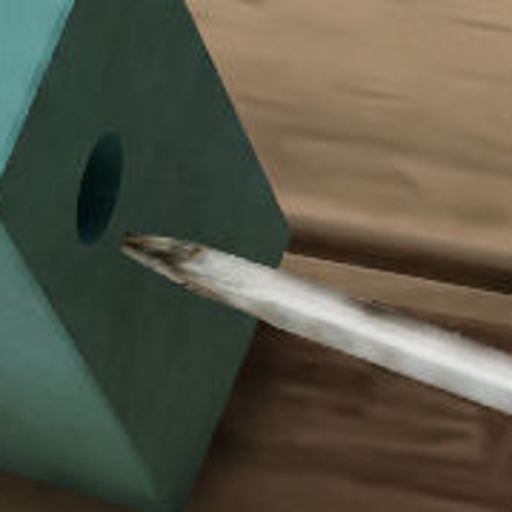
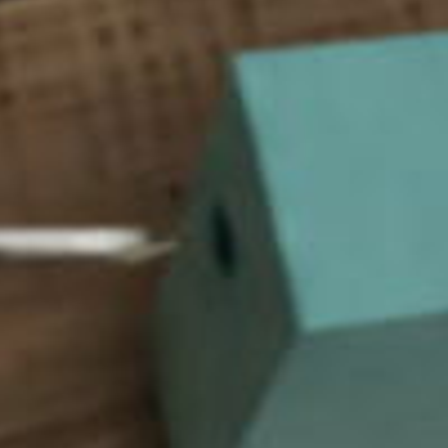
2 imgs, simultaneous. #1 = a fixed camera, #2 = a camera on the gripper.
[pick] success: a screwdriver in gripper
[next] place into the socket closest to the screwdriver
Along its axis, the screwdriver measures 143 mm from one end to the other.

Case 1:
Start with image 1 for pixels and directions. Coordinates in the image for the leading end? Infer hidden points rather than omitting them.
[123, 241]

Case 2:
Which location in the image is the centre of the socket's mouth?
[99, 188]

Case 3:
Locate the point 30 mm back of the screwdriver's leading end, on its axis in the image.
[445, 361]

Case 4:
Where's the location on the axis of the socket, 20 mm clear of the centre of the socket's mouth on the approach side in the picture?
[324, 250]

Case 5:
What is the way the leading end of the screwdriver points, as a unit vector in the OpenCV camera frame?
[-0.88, -0.30, 0.37]

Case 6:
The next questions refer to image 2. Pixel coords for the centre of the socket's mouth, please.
[223, 243]

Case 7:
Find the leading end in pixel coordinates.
[194, 243]

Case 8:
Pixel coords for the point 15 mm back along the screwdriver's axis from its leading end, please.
[58, 246]

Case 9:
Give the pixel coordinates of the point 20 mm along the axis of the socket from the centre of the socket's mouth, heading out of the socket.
[39, 267]

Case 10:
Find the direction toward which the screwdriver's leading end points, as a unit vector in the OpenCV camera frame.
[0.99, -0.02, 0.16]

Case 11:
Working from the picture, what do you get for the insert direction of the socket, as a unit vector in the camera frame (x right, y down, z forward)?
[0.98, -0.13, 0.17]

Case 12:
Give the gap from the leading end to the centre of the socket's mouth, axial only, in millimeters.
2.0 mm

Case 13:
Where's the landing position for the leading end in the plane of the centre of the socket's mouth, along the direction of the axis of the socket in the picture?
[212, 241]

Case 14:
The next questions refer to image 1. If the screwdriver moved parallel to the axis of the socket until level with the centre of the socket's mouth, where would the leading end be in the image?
[101, 235]

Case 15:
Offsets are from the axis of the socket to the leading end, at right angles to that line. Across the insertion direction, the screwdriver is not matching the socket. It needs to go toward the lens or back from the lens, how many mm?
Toward the lens, 3.4 mm.

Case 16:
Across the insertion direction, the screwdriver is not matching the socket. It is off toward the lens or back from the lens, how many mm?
Back from the lens, 3.4 mm.

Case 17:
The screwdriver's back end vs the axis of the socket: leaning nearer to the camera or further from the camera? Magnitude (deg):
Nearer, 4°

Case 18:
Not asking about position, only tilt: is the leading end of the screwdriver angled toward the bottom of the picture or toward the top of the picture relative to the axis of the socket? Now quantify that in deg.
Up, 5°

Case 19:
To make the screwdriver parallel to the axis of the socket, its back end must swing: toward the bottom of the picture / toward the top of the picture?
Up

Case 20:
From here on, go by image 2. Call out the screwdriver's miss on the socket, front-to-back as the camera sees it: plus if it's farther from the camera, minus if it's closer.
+5.0 mm
